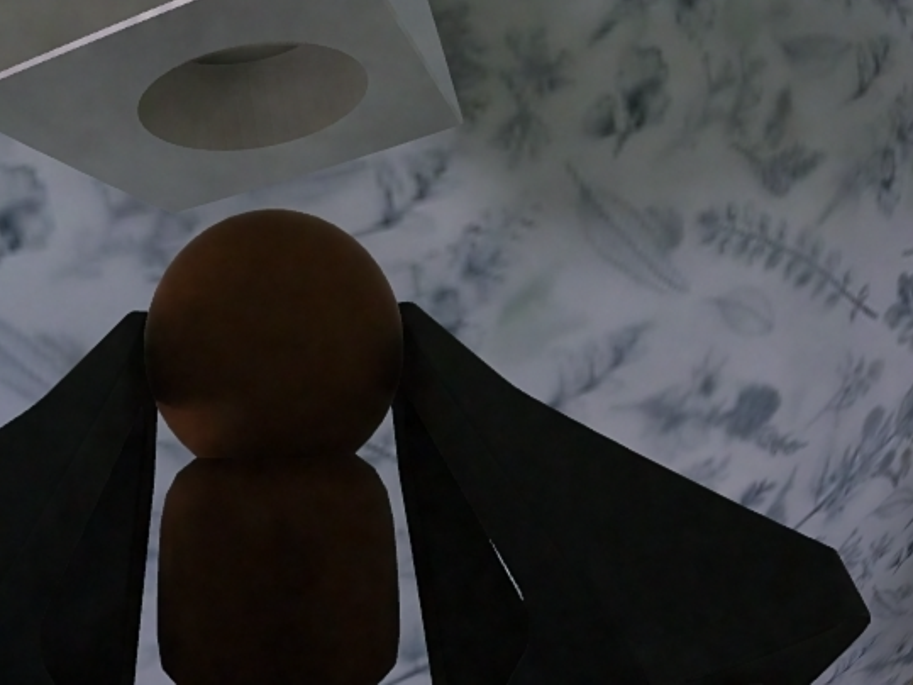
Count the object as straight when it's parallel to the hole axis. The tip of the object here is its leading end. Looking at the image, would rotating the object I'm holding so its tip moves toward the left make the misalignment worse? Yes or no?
No
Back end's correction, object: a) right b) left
a
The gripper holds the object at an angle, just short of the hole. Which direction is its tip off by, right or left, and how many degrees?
Right, 7.0 degrees
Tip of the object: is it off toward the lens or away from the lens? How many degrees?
Toward the lens, 1.7°
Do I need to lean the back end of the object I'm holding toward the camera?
Yes.
